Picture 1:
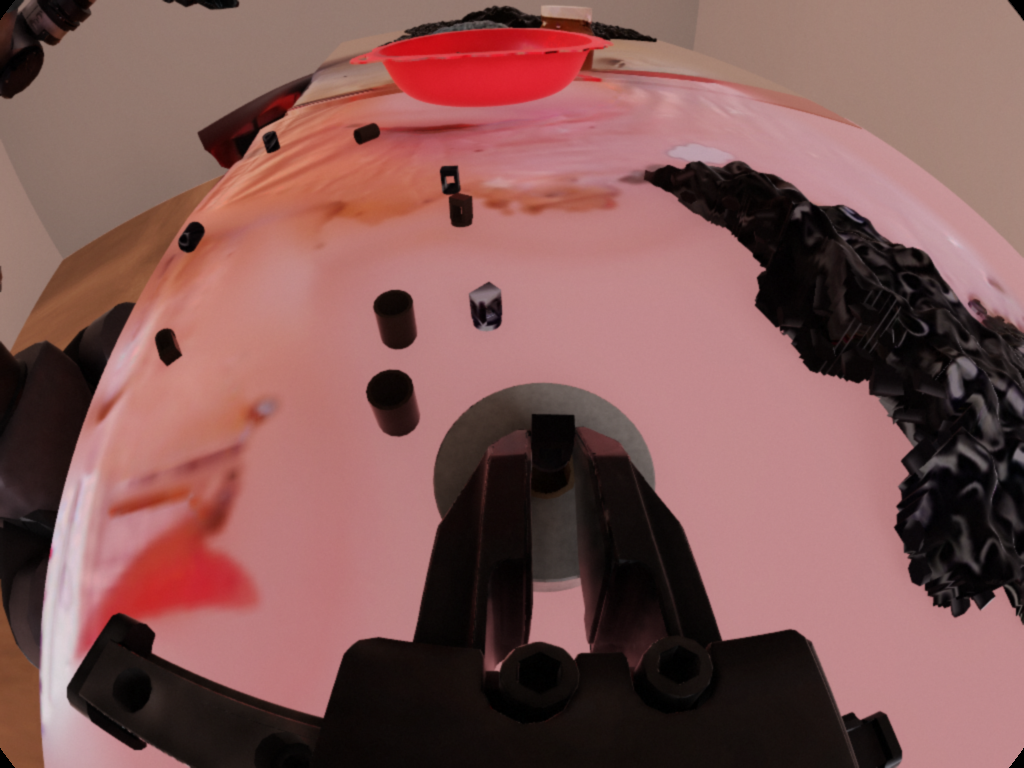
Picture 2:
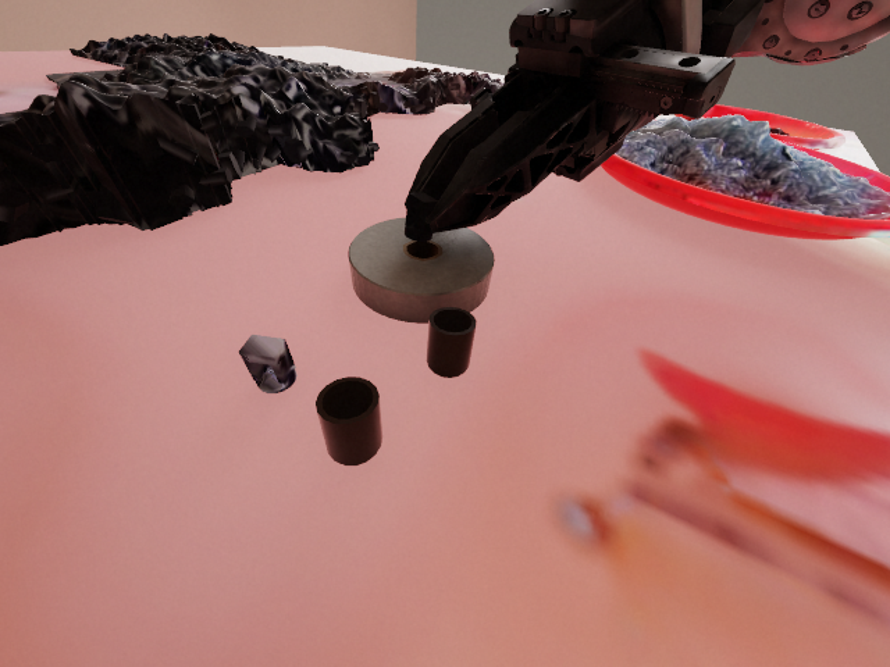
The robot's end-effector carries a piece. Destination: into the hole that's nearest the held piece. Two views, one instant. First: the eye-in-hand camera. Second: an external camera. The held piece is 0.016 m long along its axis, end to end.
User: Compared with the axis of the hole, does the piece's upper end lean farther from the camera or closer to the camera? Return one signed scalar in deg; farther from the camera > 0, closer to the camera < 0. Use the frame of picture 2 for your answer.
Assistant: 6

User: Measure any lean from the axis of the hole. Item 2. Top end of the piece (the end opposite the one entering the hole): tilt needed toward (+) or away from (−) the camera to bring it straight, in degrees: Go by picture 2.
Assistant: 6°

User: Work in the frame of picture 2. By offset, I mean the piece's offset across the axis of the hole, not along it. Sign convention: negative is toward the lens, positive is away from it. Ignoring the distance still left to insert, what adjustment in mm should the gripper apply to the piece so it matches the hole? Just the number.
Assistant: 0.8

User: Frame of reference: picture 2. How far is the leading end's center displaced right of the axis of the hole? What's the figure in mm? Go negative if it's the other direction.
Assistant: -2.1
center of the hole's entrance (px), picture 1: (545, 470)
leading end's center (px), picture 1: (549, 452)
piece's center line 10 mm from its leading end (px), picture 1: (551, 438)
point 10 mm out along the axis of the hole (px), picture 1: (547, 452)
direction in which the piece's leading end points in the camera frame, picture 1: [0.02, 0.49, 0.87]
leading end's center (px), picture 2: (418, 236)
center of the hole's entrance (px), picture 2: (422, 249)
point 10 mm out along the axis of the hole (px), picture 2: (423, 227)
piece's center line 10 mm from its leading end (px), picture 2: (421, 212)
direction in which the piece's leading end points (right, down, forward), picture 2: [-0.18, 0.76, 0.62]
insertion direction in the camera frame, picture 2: [-0.08, 0.71, 0.70]
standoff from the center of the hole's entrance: 6.3 mm
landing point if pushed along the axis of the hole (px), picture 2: (417, 250)
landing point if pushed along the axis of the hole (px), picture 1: (547, 463)
